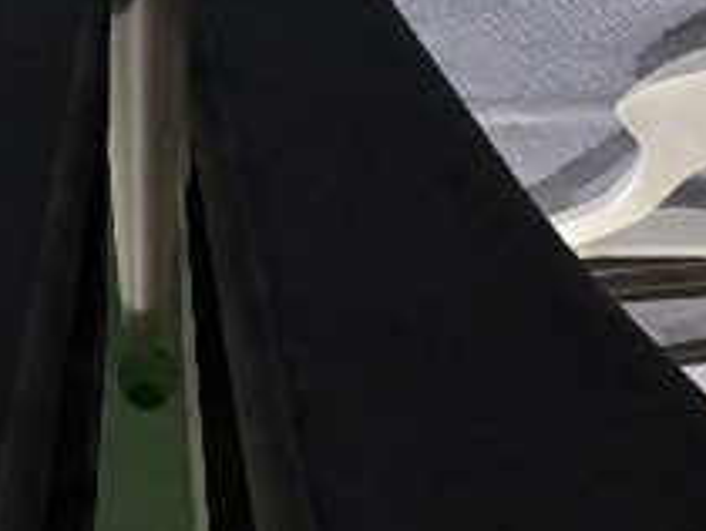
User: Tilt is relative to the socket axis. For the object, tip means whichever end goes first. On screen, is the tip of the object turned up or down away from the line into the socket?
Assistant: down
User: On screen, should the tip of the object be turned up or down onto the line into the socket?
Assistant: up
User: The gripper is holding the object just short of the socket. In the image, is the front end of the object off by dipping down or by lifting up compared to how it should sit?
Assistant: down
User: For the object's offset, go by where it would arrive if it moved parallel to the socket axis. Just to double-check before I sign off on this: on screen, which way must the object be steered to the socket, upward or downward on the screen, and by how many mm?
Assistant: Downward, 4.3 mm
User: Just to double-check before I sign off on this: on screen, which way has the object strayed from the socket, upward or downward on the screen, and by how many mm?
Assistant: Upward, 4.3 mm
